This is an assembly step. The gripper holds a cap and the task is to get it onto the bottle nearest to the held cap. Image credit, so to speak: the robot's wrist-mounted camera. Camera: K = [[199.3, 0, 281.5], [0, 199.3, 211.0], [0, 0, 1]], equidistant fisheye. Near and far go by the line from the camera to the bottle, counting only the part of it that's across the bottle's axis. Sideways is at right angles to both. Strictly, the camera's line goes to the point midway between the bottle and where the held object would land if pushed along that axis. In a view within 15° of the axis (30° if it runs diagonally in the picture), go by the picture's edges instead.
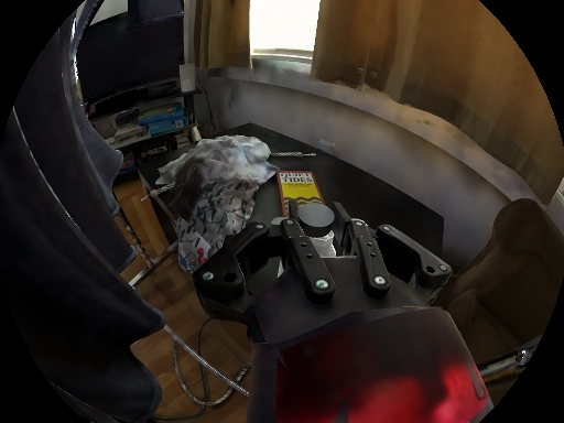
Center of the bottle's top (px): [321, 229]
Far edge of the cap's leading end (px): [318, 214]
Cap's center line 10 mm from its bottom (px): [316, 215]
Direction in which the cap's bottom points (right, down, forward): [-0.03, 0.77, 0.64]
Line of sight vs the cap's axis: 47 deg
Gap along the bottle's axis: 4.2 mm
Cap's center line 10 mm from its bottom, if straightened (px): [316, 216]
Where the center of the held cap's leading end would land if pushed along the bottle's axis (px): [313, 228]

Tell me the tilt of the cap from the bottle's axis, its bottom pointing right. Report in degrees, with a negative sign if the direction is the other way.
5

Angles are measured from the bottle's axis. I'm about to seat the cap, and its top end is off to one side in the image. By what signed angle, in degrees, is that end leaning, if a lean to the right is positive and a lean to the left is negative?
-5°
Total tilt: 6 deg
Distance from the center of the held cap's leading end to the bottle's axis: 7.0 mm
